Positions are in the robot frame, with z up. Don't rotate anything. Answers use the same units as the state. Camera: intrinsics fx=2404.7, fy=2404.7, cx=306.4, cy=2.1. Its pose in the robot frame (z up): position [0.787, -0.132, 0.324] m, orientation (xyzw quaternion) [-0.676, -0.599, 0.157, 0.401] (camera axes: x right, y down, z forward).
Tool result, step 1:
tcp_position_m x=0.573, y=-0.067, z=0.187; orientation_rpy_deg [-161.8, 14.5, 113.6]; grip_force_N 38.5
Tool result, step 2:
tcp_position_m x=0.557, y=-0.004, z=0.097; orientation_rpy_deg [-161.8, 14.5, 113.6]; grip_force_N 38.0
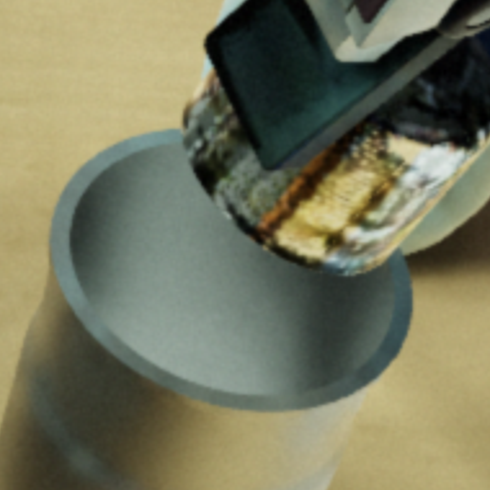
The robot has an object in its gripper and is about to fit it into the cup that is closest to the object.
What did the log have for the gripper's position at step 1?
x=0.573, y=-0.067, z=0.187

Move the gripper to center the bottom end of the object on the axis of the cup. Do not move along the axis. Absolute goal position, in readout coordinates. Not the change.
x=0.554, y=-0.006, z=0.097

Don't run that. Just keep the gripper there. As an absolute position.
x=0.557, y=-0.004, z=0.097
